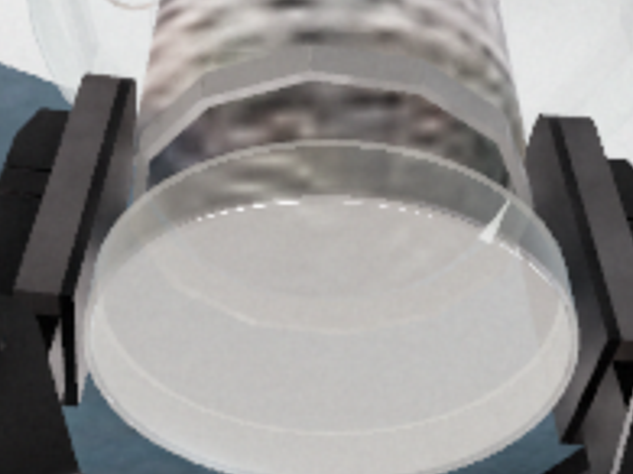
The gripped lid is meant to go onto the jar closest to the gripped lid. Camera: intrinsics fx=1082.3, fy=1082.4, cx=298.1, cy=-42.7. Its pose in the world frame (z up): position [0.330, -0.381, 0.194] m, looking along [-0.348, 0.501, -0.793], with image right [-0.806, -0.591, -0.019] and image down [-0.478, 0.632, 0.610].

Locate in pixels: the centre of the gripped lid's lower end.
(329, 306)
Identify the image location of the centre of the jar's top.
(329, 218)
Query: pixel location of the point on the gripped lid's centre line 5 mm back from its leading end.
(329, 341)
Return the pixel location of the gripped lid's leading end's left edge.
(94, 305)
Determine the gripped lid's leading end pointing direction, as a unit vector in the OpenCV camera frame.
[0.02, -0.59, 0.81]
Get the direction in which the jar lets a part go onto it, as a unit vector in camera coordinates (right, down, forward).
[0.02, -0.61, 0.79]
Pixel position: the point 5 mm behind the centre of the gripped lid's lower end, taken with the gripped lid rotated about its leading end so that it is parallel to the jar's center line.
(329, 342)
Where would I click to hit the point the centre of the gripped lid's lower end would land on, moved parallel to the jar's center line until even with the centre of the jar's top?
(329, 239)
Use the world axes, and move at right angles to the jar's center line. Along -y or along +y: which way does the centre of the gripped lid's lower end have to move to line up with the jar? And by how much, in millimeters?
-y, 3.4 mm
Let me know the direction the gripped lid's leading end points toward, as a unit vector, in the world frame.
[-0.02, 0.02, -1.00]
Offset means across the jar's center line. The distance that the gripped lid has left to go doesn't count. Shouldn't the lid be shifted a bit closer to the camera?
Yes
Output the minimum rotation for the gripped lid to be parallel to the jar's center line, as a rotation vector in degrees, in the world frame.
[-1, -1, 0]
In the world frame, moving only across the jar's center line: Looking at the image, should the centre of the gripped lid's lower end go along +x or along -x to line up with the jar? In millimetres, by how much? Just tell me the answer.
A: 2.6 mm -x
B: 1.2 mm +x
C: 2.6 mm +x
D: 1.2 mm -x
C
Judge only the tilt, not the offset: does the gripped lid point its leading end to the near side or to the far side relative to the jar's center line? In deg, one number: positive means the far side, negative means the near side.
1
